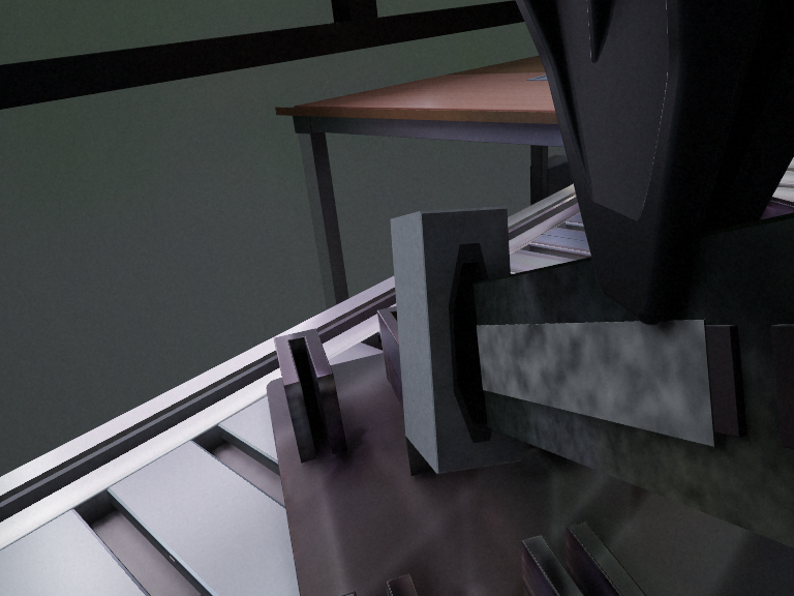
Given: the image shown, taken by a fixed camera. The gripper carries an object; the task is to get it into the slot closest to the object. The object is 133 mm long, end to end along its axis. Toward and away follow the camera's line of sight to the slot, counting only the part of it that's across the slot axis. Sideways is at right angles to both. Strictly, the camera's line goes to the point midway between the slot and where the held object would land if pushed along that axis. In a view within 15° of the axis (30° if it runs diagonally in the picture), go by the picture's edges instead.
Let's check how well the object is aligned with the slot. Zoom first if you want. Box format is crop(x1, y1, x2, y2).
crop(330, 156, 770, 596)
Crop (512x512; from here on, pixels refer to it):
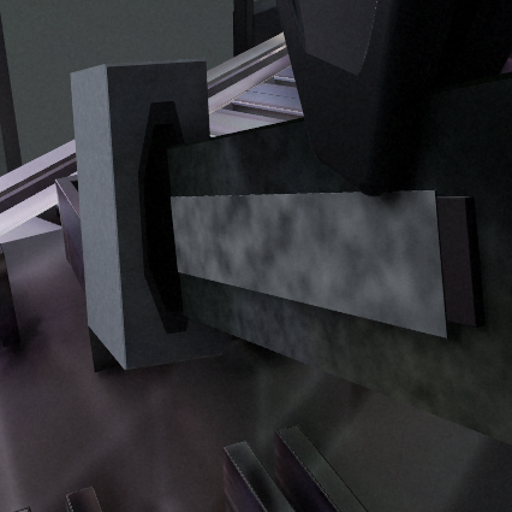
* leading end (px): (178, 230)
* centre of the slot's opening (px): (168, 219)
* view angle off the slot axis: 21.5°
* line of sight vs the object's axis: 21.7°
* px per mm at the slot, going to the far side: 4.9
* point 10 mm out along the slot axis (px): (187, 226)
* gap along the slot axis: 4.8 mm
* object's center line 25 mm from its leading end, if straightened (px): (236, 256)
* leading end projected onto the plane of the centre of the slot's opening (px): (169, 226)

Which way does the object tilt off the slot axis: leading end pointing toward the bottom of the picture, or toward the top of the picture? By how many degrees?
6.7° down

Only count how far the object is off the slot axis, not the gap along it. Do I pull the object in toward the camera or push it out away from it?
Pull it in toward the camera, 0.9 mm.

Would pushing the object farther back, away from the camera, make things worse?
Yes
